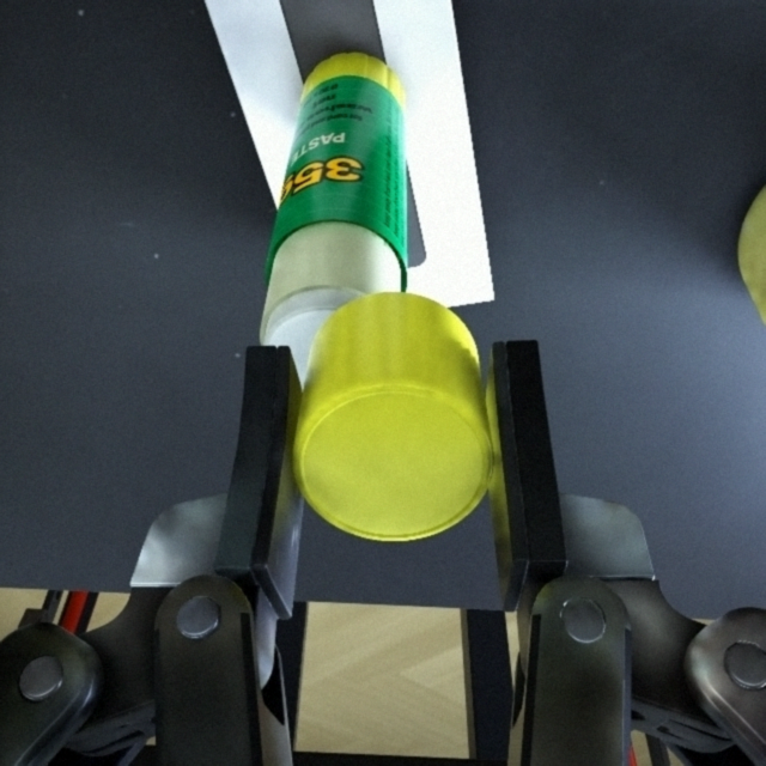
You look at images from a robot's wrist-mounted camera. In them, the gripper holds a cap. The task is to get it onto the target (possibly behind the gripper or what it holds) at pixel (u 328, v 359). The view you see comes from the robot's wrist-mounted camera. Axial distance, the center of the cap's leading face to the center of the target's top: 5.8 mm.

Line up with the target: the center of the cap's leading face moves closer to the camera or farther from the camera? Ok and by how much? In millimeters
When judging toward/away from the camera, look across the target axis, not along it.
4 mm farther
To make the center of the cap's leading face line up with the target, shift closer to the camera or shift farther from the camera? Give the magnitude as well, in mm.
4 mm farther
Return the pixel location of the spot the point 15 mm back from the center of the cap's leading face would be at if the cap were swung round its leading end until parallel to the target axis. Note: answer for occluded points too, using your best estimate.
(392, 429)
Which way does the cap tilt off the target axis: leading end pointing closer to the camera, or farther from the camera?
farther
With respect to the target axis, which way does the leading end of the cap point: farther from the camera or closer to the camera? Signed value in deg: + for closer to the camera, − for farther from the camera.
-12
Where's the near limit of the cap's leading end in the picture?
(399, 291)
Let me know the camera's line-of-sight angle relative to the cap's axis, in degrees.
31
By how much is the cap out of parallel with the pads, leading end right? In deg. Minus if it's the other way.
-1
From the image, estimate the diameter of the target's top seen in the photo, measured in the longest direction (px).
134
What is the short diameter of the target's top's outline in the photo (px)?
98
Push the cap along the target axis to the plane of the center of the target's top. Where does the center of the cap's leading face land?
(393, 347)
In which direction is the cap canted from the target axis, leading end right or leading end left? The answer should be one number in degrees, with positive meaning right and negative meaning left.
1
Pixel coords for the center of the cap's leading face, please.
(393, 368)
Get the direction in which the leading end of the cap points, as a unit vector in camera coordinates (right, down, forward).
[0.01, -0.53, 0.85]
